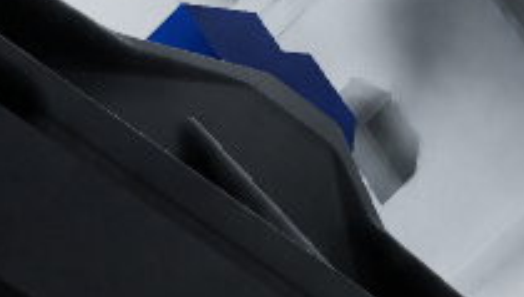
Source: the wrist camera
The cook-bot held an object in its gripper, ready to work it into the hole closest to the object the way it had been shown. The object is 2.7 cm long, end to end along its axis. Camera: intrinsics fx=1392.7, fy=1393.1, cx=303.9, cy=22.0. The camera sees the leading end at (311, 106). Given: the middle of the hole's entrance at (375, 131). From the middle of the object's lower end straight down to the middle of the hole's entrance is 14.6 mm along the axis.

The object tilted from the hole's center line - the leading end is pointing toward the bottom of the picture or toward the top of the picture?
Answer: up
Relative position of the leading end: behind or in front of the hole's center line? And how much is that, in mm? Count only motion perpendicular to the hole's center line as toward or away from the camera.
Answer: 0 mm
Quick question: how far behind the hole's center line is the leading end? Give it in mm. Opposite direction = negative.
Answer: 0
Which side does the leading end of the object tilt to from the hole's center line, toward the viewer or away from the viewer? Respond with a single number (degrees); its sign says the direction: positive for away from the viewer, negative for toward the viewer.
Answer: +12
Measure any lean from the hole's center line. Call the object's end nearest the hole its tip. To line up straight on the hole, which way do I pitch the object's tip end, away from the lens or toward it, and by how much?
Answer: Toward the lens, 12°
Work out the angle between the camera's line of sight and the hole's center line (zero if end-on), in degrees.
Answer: 38 degrees
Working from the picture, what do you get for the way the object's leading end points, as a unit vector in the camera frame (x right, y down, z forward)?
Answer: [0.51, 0.06, 0.86]
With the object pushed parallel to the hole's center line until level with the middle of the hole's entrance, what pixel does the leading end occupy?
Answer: (375, 130)
